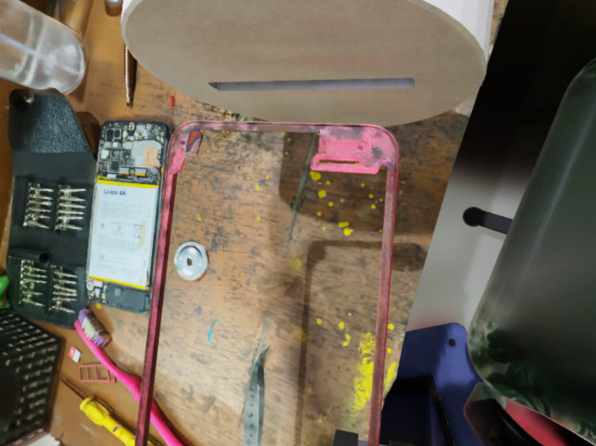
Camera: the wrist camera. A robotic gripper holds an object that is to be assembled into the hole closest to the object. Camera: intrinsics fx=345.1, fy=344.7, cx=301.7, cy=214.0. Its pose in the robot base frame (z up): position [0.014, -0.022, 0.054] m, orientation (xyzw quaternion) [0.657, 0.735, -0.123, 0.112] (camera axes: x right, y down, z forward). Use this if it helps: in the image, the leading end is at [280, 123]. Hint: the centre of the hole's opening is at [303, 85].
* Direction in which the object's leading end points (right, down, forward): [0.09, -0.99, 0.06]
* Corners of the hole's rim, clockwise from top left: [205, 82], [414, 77], [414, 88], [218, 91]
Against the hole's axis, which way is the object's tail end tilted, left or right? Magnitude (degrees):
1° right
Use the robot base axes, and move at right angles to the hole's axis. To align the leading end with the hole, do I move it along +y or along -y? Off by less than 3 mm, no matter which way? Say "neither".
neither
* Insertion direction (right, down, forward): [0.11, -0.99, 0.00]
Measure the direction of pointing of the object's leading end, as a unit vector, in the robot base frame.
[-1.00, -0.04, -0.05]
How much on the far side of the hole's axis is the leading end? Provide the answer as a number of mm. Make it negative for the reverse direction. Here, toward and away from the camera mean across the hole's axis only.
-15.9
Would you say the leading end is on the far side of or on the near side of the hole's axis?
Near side
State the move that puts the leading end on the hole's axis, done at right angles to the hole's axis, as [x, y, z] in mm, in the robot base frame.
[0.0, -0.3, -17.1]
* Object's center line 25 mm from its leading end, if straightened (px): [271, 200]
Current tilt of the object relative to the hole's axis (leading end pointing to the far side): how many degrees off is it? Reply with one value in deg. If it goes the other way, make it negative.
4
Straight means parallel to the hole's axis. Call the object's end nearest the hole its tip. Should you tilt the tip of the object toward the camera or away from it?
toward
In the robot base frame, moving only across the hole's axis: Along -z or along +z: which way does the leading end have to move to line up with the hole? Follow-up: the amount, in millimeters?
17.1 mm -z
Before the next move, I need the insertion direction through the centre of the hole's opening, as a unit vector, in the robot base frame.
[-1.00, 0.00, 0.00]
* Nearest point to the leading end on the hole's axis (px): [297, 136]
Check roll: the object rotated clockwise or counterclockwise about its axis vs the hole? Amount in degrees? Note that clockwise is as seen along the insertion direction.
8° clockwise
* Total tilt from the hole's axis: 4°
